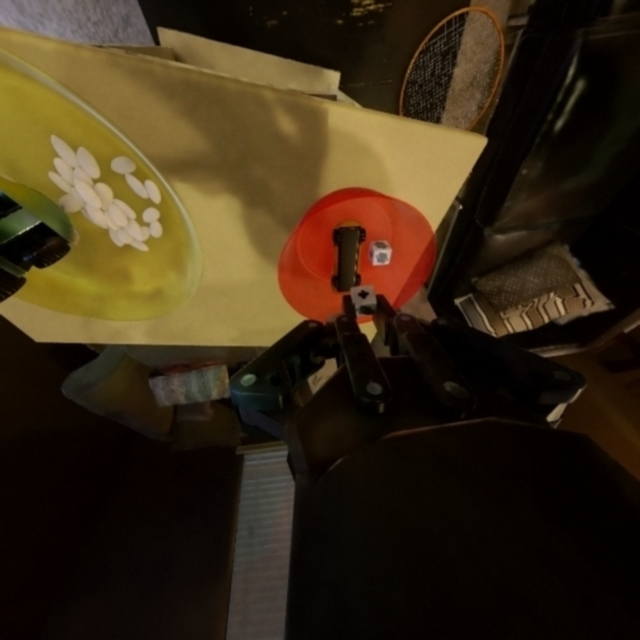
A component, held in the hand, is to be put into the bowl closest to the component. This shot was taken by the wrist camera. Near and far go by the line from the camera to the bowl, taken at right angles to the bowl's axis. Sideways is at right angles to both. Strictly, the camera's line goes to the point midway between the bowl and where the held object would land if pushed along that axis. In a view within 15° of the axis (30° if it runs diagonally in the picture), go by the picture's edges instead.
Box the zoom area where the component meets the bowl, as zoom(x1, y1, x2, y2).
zoom(130, 110, 450, 430)
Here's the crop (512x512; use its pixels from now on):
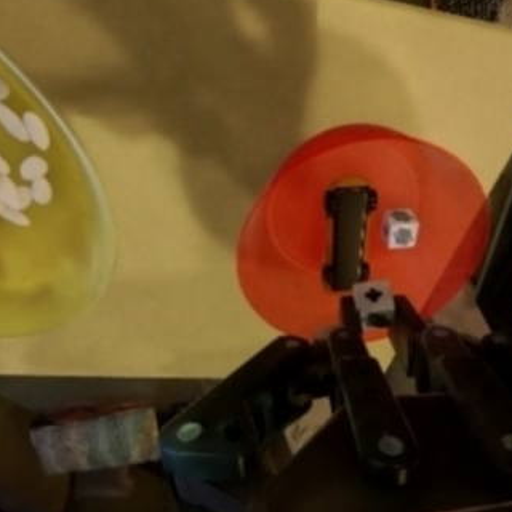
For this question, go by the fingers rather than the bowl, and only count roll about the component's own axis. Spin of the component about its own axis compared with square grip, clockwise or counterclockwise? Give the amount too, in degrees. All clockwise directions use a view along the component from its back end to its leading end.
9° counterclockwise
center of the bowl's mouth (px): (361, 267)
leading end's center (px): (370, 291)
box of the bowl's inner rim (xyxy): [239, 139, 485, 343]
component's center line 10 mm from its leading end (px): (373, 309)
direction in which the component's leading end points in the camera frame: [-0.03, -0.87, 0.50]
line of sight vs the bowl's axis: 42°
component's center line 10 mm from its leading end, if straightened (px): (375, 306)
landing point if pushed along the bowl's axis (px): (363, 267)
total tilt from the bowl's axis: 11°
